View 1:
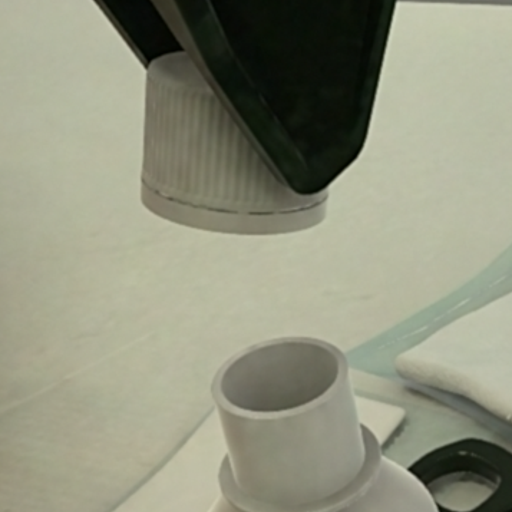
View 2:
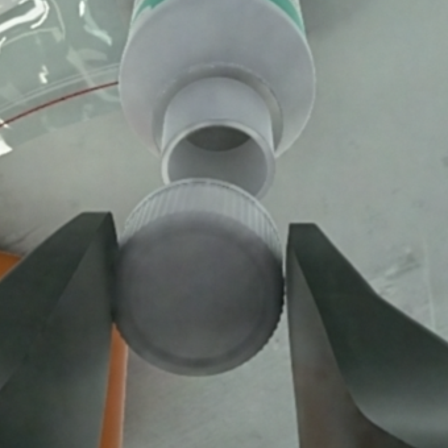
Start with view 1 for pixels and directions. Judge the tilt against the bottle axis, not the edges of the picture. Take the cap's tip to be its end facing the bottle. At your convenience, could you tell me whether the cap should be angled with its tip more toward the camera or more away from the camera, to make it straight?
Away
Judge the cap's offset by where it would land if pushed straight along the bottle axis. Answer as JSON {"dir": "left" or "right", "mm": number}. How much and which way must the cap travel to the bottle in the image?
{"dir": "right", "mm": 0.8}
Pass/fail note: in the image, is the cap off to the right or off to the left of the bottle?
Off to the left
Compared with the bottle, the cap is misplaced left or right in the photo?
Left
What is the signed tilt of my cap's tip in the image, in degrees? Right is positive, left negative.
-16°
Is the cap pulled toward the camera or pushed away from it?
pushed
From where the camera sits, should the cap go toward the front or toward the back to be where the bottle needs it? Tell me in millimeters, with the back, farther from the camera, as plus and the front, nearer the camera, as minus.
-2.9 mm
